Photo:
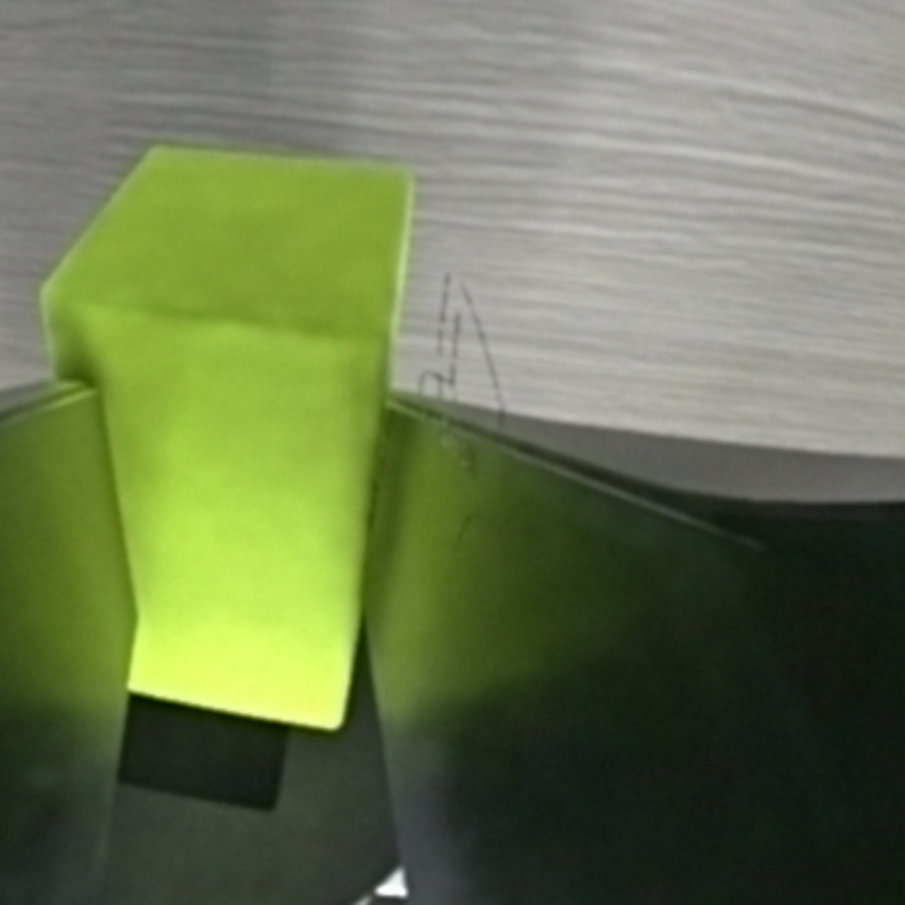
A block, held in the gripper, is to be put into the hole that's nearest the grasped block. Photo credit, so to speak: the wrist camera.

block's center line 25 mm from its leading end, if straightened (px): [249, 502]
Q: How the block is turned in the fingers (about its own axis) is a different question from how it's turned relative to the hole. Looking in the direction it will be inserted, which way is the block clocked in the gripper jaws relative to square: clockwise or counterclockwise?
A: Clockwise
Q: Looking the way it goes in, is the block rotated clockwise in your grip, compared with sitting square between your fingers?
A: Yes
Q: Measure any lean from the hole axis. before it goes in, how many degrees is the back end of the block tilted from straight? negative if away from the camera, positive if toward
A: -11.0°
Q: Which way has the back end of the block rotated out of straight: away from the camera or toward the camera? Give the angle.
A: Away from the camera, 11.0°
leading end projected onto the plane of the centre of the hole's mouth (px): [251, 691]
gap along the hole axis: 24.9 mm
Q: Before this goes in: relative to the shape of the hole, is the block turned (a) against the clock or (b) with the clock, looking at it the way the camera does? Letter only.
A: b
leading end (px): [250, 618]
